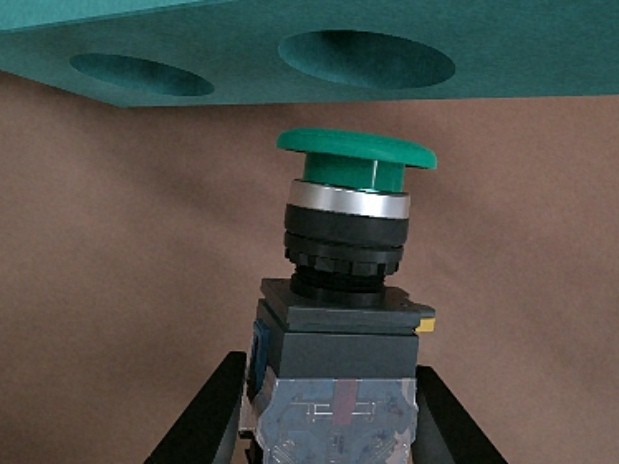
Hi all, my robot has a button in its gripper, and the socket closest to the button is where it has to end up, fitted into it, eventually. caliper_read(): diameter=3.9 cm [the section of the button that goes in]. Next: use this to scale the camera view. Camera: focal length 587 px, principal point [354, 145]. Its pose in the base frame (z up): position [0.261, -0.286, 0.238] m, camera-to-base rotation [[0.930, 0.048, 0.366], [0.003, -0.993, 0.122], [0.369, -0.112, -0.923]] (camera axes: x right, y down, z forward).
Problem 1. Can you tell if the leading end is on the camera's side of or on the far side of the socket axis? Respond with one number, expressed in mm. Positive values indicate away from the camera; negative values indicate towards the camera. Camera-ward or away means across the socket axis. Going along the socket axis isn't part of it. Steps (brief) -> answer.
Leading end at [358, 133], socket at [366, 63]
Gap along the axis ≈ 14.3 mm
Pushed straight in, it lands at [364, 76]
Its miss has a component of 13.2 px away from the camera
Scale that way ≈ 1.24 px/mm
Offset = 13.2 / 1.24 = 10.6 mm
=> 10.6
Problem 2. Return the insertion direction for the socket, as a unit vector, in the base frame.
[0.12, 0.99, 0.00]
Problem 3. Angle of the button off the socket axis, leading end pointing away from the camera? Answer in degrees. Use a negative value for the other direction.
-7
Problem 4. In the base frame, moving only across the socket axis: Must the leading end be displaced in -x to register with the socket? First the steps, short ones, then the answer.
Move right ≈ -0.1 mm, along [0.93, -0.11, 0.36]
Move away from the camera ≈ -10.7 mm, along [0.35, -0.04, -0.93]
x: -0.1 × 0.93 + -10.7 × 0.35 = -3.8 mm
=> Yes
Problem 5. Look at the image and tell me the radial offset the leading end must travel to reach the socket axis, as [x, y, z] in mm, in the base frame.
[-3.8, 0.5, 10.0]
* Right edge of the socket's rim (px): [454, 74]
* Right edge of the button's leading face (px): [425, 141]
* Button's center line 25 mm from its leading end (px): [344, 236]
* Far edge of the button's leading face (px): [357, 137]
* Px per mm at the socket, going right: 4.4
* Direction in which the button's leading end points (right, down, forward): [0.13, -0.99, 0.04]
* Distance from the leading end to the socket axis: 10.7 mm
